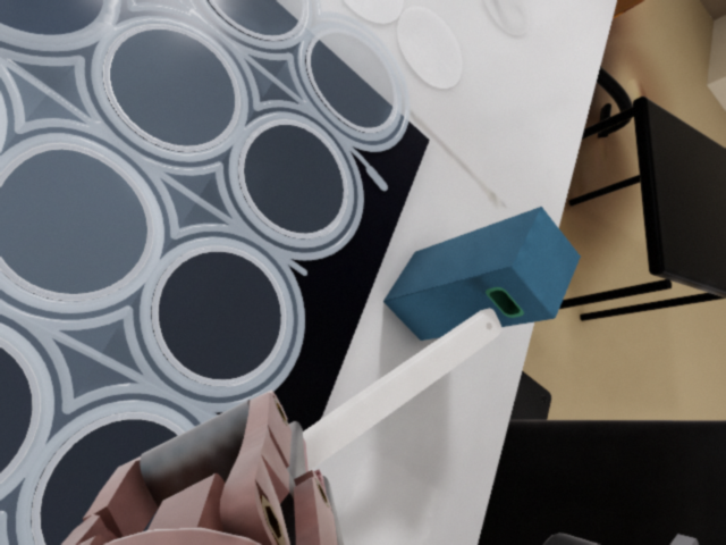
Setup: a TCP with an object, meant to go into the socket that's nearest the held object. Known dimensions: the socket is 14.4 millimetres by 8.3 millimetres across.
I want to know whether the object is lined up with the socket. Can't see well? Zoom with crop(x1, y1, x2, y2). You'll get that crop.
crop(410, 210, 600, 400)
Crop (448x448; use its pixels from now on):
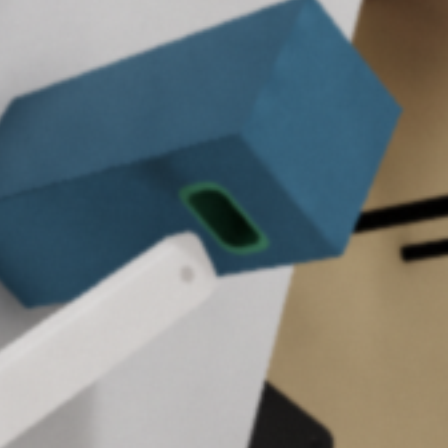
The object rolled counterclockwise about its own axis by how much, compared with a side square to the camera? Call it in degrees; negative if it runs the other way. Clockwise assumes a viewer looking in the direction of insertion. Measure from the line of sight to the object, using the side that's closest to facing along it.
-18.6
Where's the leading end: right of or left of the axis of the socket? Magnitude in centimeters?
0.05 cm left
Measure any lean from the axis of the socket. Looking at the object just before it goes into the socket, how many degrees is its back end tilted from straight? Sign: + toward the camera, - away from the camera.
+8.0°
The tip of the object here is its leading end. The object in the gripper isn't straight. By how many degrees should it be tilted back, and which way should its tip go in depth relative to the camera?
8.0°, tip toward the camera
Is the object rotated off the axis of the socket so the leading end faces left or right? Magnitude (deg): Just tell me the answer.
21.7° right
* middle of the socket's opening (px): (223, 218)
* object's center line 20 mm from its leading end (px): (124, 312)
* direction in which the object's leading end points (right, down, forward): [0.76, -0.41, 0.50]
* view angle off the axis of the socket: 53.4°
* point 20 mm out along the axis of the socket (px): (182, 305)
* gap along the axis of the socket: 0.95 cm
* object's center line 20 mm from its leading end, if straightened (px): (158, 347)
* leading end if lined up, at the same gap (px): (204, 258)
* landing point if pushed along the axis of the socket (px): (221, 217)
